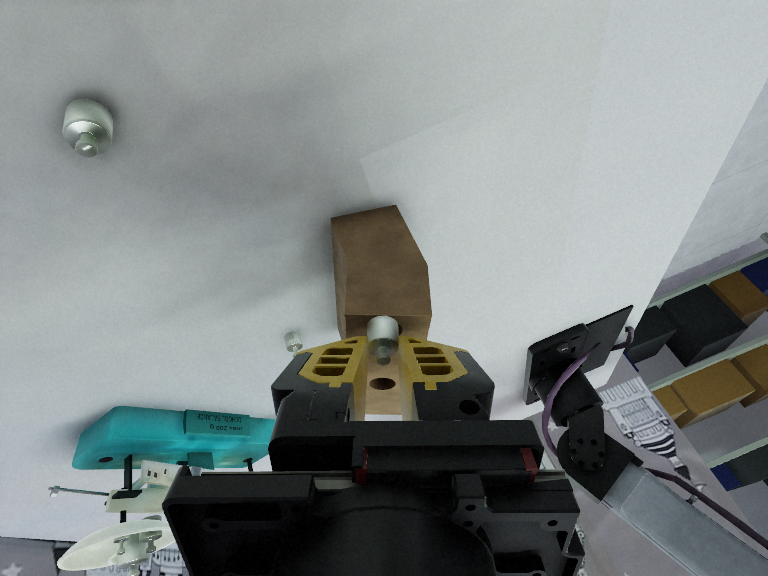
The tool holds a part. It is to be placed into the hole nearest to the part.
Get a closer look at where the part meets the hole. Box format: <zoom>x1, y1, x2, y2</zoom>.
<zoom>330, 290, 430, 390</zoom>
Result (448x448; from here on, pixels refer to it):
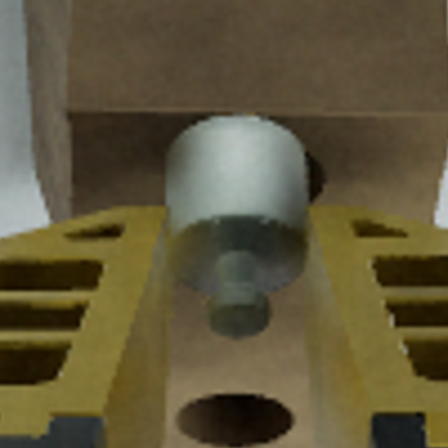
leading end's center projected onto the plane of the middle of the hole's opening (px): (235, 151)
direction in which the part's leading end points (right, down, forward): [-0.02, -0.72, 0.69]
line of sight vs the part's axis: 51°
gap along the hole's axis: 0.7 mm

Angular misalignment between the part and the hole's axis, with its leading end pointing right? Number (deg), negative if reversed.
-1

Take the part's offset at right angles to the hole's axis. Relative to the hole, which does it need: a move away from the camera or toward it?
away

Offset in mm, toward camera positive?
5.5 mm
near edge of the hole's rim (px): (254, 139)
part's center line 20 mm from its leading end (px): (238, 317)
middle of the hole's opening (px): (254, 180)
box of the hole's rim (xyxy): [182, 139, 325, 219]
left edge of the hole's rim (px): (182, 181)

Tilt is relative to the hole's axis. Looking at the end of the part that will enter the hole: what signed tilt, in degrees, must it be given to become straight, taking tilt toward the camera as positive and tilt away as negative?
5°

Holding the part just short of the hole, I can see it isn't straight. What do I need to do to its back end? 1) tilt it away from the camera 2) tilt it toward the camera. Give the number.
1
